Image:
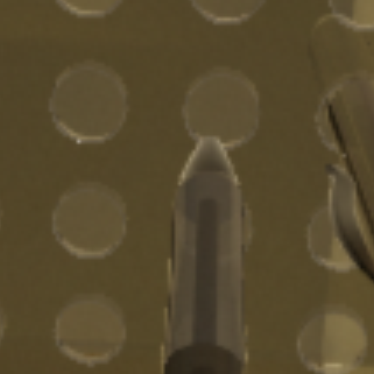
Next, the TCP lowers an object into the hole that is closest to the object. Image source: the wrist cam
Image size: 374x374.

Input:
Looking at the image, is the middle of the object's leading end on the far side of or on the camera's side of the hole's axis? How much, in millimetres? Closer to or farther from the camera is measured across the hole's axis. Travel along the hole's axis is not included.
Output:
Far side, 4.1 mm

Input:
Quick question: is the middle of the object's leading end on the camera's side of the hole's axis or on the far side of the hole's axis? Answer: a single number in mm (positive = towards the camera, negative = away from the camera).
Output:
-4.1

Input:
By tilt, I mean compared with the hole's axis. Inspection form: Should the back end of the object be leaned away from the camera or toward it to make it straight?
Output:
The back end should be leaned 12° toward the camera.

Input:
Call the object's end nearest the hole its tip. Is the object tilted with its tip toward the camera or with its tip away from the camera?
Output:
It's tilted 12° with its tip toward the camera.

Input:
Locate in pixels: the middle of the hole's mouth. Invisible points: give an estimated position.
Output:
[221, 112]

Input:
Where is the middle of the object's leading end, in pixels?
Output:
[210, 143]

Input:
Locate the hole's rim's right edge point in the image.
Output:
[257, 115]

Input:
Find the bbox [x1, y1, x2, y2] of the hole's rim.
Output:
[186, 77, 257, 147]

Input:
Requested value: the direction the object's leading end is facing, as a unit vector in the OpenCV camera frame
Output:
[0.02, -0.72, 0.69]

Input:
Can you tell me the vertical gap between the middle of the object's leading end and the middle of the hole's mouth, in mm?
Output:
2.6 mm

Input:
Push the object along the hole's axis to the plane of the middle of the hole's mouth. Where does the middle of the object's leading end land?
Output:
[210, 137]

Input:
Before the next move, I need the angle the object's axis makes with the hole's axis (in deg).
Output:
12 deg
